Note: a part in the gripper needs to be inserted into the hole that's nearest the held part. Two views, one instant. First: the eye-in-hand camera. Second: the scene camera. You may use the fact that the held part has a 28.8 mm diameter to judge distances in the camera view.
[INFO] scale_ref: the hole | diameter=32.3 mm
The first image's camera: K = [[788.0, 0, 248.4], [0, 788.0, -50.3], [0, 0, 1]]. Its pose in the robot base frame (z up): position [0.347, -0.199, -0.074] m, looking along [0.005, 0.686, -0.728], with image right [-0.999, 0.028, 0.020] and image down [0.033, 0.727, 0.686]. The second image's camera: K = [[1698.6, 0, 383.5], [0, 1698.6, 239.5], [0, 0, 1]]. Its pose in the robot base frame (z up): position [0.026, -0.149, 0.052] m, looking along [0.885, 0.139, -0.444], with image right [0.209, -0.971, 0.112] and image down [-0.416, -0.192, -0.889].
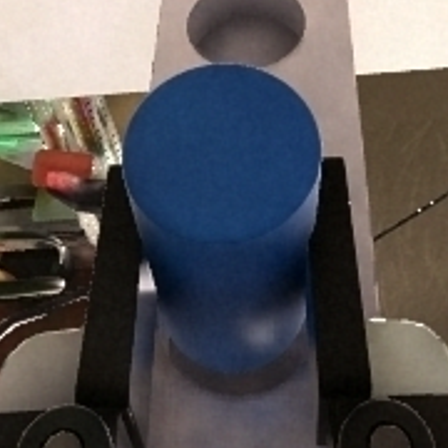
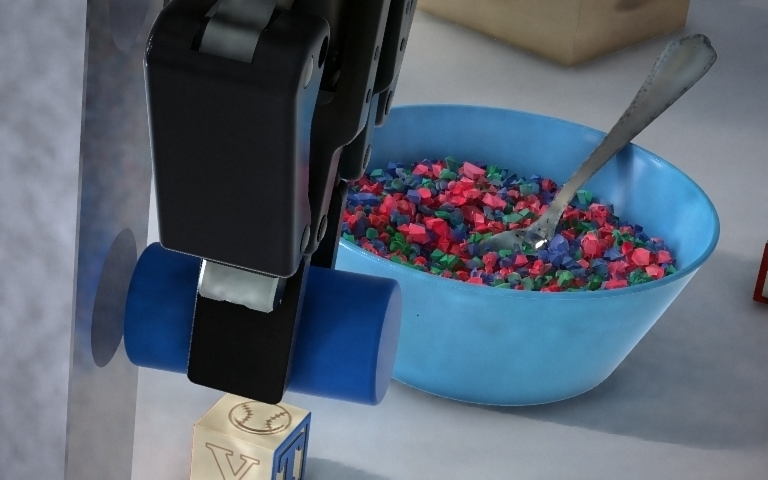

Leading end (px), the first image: [234, 294]
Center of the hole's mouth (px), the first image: [238, 309]
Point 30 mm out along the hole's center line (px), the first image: [227, 238]
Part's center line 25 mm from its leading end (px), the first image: [229, 239]
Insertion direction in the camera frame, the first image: [0.06, 0.73, 0.69]
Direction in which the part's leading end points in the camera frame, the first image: [0.02, 0.69, 0.72]
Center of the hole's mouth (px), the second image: [114, 297]
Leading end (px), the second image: [143, 302]
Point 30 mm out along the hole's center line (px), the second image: [241, 322]
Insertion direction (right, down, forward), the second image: [-0.98, -0.18, 0.11]
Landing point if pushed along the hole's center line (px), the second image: [115, 297]
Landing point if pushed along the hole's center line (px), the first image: [236, 308]
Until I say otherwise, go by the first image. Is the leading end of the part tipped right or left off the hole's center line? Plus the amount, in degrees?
2° left
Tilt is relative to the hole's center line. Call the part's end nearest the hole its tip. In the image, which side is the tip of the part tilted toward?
Left
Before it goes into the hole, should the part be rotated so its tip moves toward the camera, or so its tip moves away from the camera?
It should be rotated so its tip moves toward the camera.
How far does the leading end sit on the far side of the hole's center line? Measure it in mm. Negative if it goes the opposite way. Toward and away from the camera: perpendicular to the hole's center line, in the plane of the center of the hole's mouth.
0.2
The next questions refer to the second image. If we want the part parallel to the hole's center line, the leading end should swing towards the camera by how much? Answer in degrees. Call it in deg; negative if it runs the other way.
3
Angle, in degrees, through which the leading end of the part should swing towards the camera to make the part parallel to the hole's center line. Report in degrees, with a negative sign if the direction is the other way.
3
